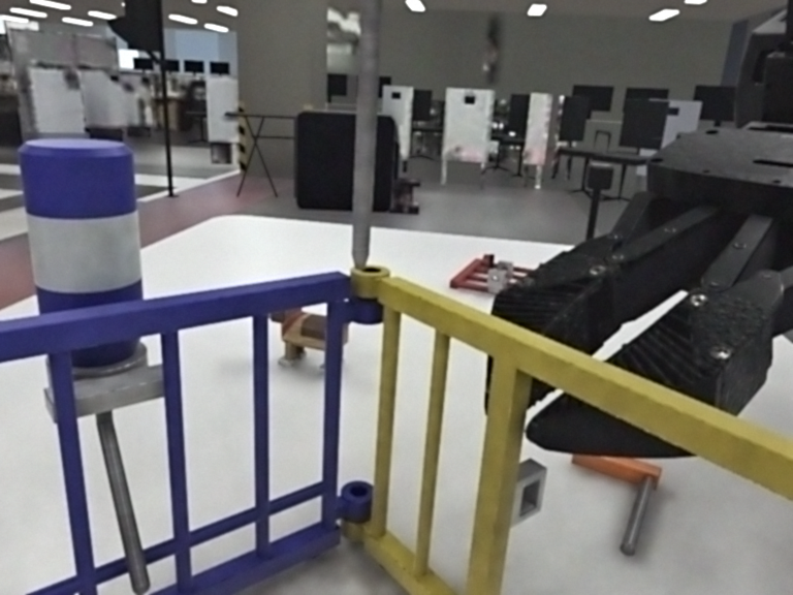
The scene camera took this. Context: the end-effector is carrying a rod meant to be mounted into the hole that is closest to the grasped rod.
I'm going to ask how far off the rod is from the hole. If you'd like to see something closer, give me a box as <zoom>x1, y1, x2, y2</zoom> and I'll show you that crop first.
<zoom>310, 170, 430, 290</zoom>
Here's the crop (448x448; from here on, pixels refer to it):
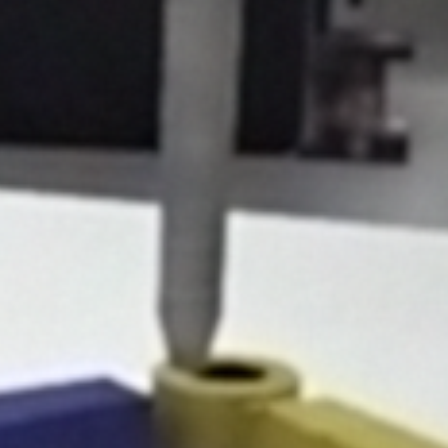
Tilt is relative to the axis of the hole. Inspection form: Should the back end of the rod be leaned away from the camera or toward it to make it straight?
The back end should be leaned 6.4° away from the camera.
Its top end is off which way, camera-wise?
Toward the camera.
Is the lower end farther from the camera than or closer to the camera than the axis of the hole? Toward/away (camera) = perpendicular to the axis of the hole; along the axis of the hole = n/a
closer
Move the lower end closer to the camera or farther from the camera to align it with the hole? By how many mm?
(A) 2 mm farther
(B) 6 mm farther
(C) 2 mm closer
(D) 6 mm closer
B
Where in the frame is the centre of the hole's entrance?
[227, 371]
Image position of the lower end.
[187, 366]
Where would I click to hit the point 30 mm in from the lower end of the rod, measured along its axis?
[202, 35]
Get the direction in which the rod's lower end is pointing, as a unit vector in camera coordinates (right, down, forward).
[-0.07, 0.90, 0.42]
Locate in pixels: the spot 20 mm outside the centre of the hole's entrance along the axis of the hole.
[237, 156]
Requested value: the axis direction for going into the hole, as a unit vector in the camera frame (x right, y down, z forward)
[-0.06, 0.95, 0.32]
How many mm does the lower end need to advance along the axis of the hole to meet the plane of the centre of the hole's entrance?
2 mm
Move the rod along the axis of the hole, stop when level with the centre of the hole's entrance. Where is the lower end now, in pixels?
[186, 386]
